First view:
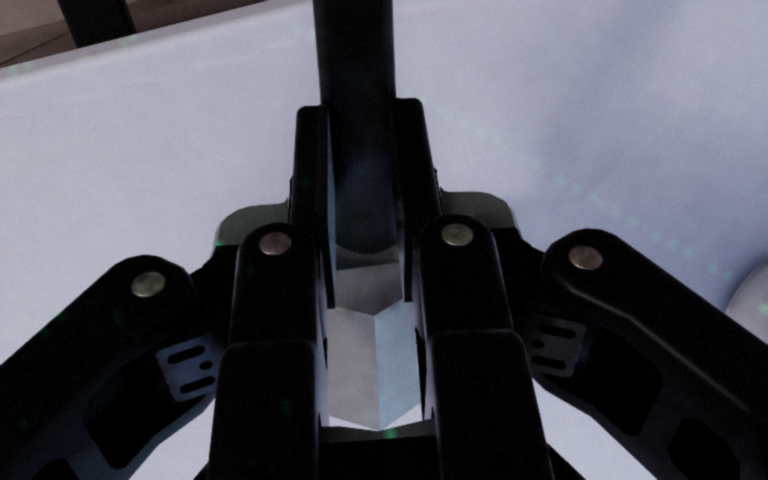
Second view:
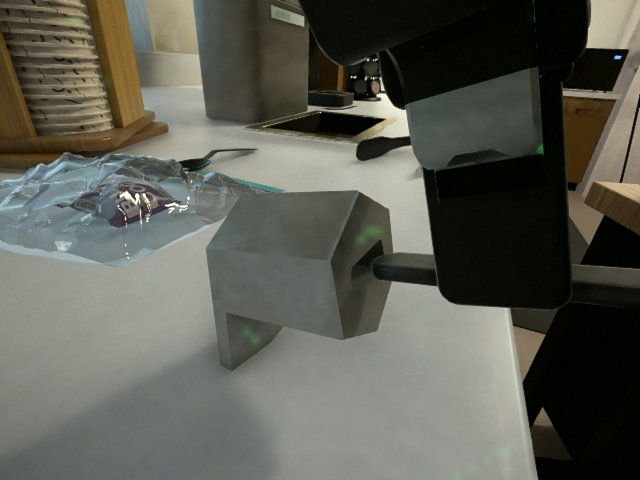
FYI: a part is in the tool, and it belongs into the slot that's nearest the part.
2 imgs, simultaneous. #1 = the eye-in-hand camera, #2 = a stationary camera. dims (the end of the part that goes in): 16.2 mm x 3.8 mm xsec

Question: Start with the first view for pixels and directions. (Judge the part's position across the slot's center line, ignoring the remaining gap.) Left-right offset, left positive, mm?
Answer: -1.5 mm
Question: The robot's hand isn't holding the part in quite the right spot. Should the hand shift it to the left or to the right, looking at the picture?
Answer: It should shift it to the left.
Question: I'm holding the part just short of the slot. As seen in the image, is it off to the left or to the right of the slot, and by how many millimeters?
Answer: To the right, 1.5 mm
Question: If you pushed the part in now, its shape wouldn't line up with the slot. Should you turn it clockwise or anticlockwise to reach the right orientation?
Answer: Turn it anticlockwise.
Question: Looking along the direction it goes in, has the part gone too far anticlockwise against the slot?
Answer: No
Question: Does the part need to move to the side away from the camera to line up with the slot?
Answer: Yes
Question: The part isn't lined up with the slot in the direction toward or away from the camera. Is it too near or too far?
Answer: Too near
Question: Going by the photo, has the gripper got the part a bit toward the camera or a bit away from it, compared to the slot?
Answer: A bit toward the camera, 1.7 mm.
